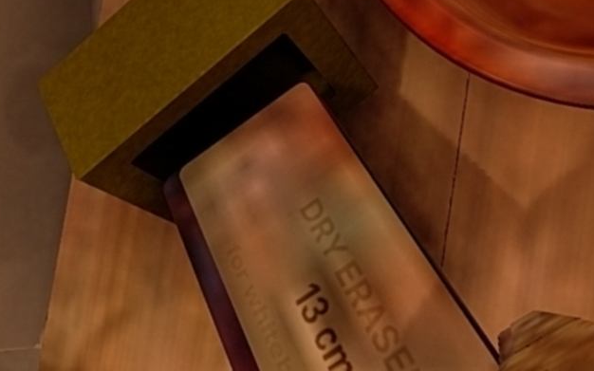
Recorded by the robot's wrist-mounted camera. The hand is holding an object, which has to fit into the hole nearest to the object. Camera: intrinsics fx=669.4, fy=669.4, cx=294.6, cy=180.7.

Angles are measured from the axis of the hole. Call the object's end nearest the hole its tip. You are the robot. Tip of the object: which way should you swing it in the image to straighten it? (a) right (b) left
b

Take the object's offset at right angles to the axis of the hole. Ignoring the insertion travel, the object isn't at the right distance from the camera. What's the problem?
It's too far from the camera.

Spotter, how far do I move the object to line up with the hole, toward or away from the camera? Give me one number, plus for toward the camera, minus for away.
+13.5 mm

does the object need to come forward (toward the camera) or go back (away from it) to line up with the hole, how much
forward, 13.5 mm

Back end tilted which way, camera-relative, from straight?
Toward the camera.

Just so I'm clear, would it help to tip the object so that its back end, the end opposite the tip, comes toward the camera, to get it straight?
No

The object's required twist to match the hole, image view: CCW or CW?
CCW

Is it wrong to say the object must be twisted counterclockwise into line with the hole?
No
